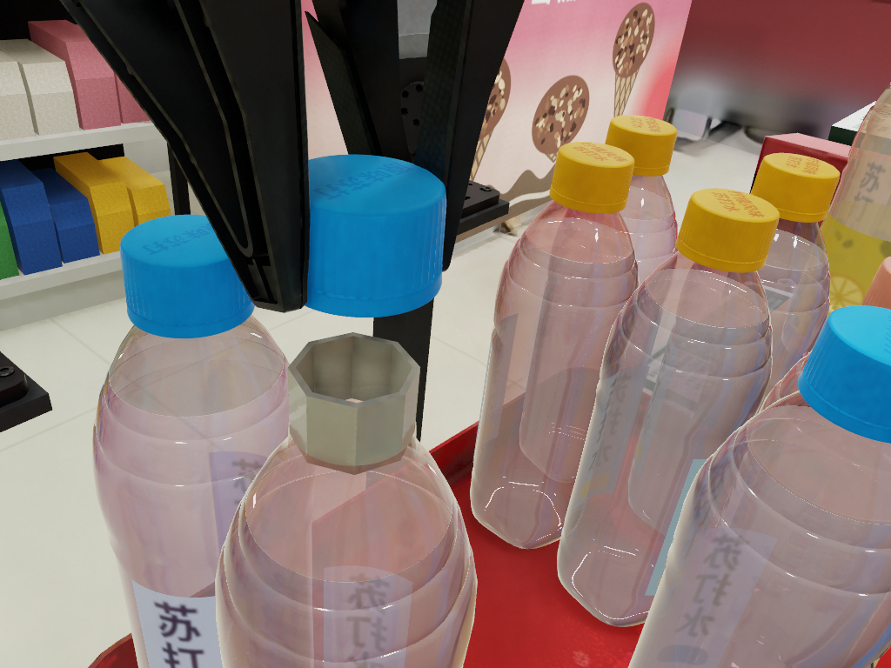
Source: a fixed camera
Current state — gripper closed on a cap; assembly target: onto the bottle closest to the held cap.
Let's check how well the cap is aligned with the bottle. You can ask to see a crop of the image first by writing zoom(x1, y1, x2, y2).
zoom(110, 30, 520, 440)
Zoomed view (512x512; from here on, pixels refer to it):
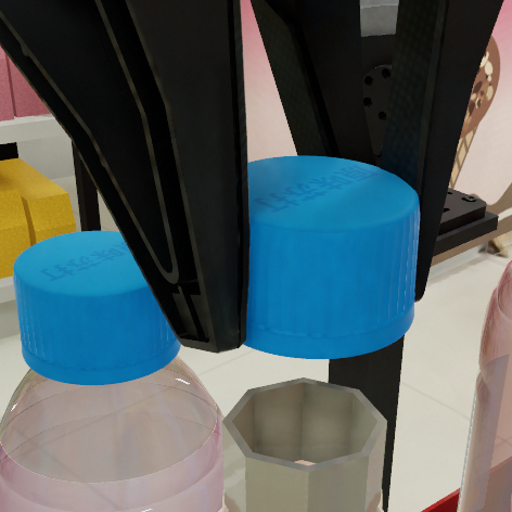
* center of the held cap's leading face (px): [313, 307]
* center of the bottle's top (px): [305, 421]
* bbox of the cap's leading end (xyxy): [209, 264, 414, 359]
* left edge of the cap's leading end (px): [210, 303]
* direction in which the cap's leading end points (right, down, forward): [-0.09, 0.85, 0.52]
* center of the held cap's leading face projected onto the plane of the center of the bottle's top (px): [310, 394]
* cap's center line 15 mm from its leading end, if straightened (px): [316, 216]
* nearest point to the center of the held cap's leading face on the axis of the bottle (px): [308, 331]

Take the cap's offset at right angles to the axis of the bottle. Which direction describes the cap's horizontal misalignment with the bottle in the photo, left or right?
Right

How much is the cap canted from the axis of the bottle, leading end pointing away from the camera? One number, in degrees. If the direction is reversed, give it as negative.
-0.3

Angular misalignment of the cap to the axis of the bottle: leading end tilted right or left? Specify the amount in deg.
right, 0.3°

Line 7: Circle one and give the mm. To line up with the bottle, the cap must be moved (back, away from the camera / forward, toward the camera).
Forward, toward the camera, 7.7 mm

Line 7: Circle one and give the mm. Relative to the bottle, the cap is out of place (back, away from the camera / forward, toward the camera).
Back, away from the camera, 7.7 mm
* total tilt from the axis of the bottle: 0.4°
